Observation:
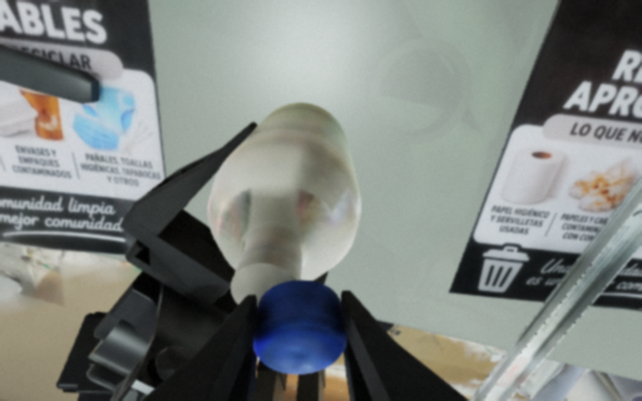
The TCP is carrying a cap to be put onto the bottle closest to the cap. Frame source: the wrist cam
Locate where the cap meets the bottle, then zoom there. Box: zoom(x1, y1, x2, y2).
zoom(180, 191, 390, 401)
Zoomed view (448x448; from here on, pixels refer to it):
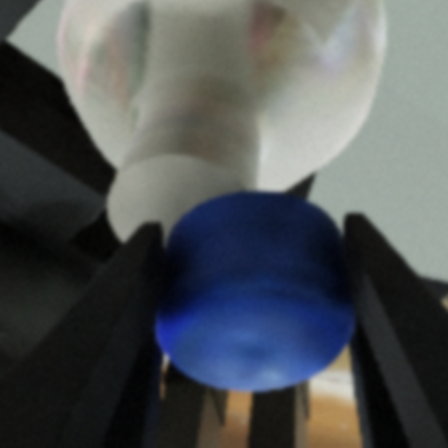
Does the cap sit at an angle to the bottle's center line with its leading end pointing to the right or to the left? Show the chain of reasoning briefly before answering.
Leading end at (255, 252)
10 mm back along its center line: (256, 309)
If it were straight, that would be at (249, 304)
The difference has a component of 7.5 px to the right
At about 6.84 px/mm, that's 7.5 / 6.84 = 1.1 mm
Its rear end leans asin(1.1 / 10) = 6° that way, so its leading end points to the left
Answer: Left
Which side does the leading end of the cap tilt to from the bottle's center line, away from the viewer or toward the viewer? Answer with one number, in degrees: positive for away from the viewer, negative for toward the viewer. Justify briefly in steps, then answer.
Leading end at (255, 252)
10 mm back along its center line: (256, 309)
If it were straight, that would be at (249, 304)
The difference has a component of 4.5 px away from the viewer
At about 4.89 px/mm, that's 4.5 / 4.89 = 0.9 mm
Its rear end leans asin(0.9 / 10) = 5° that way, so its leading end points toward the viewer
Answer: -5
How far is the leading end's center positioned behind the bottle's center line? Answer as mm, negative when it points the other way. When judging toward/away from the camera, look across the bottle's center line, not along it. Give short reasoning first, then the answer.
Leading end at (255, 252), bottle at (180, 214)
Gap along the axis ≈ 4.8 mm
Pushed straight on, it lands at (257, 231)
Its miss has a component of 4.5 px away from the viewer
Scale that way ≈ 4.62 px/mm
Offset = 4.5 / 4.62 = 1.0 mm
Answer: 1.0
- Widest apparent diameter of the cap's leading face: 178 px
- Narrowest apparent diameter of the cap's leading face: 117 px
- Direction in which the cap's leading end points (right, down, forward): [-0.07, -0.53, 0.85]
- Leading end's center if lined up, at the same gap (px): (175, 235)
